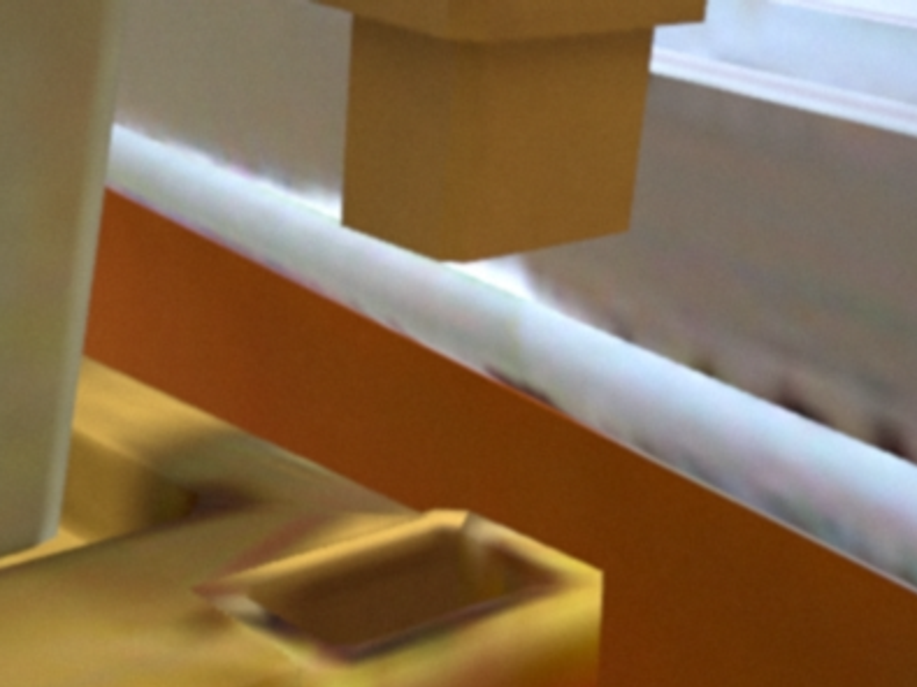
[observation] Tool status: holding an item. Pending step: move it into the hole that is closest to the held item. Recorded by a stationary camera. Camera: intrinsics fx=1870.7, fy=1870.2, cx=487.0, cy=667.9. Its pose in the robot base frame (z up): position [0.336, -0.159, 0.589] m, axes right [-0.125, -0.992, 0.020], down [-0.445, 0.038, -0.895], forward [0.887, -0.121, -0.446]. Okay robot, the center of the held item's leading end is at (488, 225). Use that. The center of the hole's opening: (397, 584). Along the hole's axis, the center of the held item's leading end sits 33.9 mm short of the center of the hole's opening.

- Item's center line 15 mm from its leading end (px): (503, 61)

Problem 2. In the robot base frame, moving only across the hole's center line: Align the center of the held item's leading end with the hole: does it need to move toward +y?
Yes
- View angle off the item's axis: 75 degrees

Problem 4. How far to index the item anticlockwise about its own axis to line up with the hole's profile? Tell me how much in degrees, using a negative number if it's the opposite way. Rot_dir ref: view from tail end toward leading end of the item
-6
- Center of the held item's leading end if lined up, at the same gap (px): (396, 242)

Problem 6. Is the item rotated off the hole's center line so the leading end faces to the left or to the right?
Left

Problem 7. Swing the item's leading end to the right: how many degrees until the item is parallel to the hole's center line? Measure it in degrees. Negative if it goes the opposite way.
4

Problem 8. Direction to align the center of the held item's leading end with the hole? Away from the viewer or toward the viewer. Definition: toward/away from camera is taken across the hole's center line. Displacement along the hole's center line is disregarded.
Toward

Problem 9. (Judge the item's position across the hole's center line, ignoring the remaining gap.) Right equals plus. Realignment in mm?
-8.4 mm

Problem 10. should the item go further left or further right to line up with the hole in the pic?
further left
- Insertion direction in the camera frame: [-0.02, 0.89, 0.45]

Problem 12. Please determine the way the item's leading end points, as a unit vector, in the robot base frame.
[0.04, 0.07, -1.00]
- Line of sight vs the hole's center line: 66 degrees
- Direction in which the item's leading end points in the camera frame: [-0.09, 0.88, 0.47]

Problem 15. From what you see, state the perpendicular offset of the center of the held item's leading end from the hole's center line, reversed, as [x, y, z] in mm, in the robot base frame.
[-6.1, 9.1, 0.0]

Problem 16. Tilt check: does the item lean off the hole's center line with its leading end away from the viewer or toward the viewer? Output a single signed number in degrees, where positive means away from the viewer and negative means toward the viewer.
2
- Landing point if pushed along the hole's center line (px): (481, 557)
